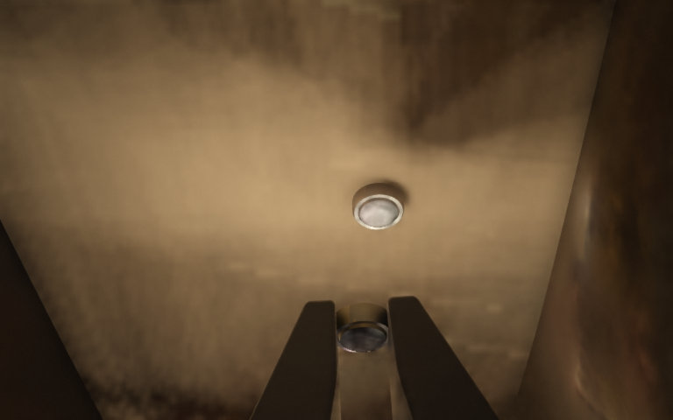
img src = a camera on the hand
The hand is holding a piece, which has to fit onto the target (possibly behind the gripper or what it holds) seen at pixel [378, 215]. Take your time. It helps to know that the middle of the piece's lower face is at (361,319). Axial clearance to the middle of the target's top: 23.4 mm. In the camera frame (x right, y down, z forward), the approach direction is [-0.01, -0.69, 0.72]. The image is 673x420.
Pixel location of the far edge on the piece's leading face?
(362,335)

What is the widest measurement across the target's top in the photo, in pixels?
51 px

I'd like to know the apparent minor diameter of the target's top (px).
36 px

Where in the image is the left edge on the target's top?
(353,216)

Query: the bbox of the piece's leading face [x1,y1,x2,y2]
[330, 301, 392, 335]

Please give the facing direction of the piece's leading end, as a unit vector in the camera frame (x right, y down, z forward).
[-0.03, -0.74, 0.67]

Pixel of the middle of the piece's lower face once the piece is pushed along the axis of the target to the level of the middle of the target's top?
(356,206)

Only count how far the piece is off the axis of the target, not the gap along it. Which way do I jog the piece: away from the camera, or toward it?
away

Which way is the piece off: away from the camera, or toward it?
toward
